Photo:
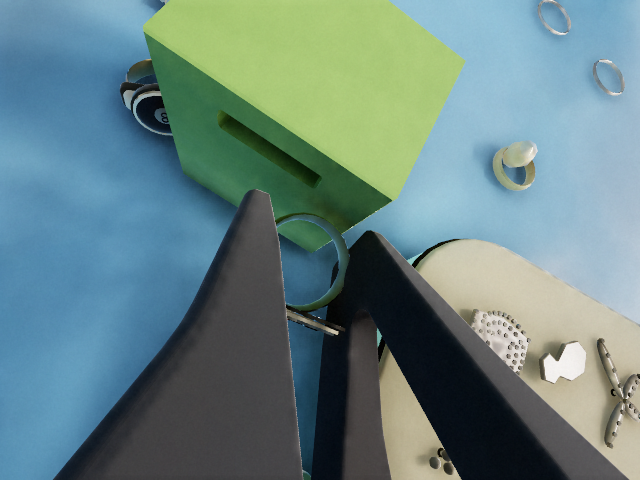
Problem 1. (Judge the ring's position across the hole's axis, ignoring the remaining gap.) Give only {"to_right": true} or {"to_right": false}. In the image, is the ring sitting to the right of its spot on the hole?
{"to_right": true}
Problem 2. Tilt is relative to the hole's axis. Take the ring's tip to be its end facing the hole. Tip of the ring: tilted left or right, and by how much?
Left by 8°
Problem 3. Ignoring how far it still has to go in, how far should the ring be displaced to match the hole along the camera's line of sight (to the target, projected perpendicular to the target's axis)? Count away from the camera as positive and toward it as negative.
-9 mm
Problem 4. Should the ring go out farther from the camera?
No
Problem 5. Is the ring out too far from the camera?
Yes
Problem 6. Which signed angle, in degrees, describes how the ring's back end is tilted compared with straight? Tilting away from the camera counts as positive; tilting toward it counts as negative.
+5°
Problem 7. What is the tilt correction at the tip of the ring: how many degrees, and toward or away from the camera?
5° away from the camera
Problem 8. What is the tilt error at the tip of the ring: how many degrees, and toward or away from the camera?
5° toward the camera
